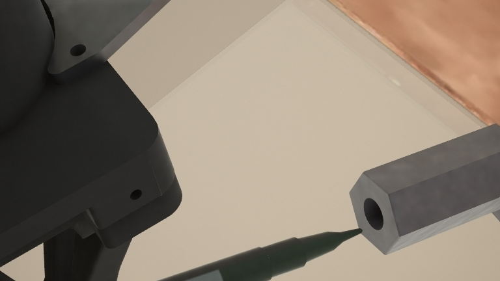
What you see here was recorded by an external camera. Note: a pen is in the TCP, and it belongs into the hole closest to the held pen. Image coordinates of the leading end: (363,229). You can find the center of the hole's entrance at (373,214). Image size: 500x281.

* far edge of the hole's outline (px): (365,217)
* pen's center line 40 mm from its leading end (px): (246,269)
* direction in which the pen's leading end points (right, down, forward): [0.86, -0.25, 0.44]
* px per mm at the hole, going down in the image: 3.3
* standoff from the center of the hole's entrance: 6.6 mm
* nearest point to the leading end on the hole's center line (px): (355,221)
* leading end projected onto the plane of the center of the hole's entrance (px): (381,222)
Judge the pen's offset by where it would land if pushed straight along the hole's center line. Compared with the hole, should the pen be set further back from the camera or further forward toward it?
Further back
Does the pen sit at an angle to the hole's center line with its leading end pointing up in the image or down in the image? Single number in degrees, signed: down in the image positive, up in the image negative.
2
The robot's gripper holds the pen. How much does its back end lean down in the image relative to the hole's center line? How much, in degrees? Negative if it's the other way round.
-2
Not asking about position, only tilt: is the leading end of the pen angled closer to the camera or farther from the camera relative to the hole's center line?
farther
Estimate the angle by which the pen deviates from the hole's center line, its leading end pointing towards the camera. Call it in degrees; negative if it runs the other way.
-2
